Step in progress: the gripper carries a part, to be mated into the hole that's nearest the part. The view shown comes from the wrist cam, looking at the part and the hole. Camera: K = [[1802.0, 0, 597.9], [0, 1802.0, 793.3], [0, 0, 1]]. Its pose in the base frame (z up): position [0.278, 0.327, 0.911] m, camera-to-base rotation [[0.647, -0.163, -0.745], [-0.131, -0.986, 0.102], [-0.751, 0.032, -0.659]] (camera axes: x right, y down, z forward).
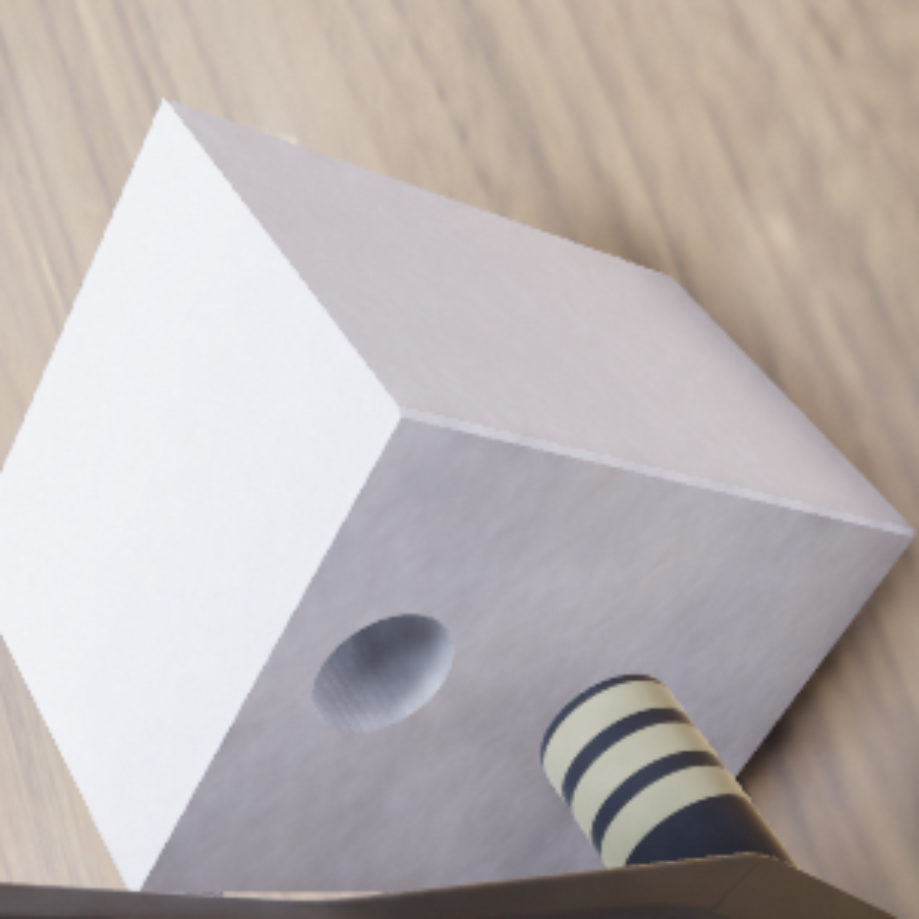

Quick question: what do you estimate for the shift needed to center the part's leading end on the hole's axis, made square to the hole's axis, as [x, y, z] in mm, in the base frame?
[-6.7, -5.1, 6.5]
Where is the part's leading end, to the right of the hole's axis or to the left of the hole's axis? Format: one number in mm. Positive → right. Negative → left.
10.6
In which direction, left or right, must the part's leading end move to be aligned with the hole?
left
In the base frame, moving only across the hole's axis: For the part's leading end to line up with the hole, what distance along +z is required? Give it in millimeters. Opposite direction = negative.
6.5
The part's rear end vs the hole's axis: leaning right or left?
left
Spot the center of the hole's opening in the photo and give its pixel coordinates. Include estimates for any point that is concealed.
(384, 674)
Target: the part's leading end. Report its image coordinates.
(596, 716)
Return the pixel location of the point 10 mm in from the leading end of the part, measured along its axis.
(667, 819)
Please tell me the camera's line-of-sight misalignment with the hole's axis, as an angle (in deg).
51°
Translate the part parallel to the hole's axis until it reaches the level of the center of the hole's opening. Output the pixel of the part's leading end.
(501, 588)
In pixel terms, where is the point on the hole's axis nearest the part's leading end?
(472, 807)
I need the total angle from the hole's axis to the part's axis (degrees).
2°
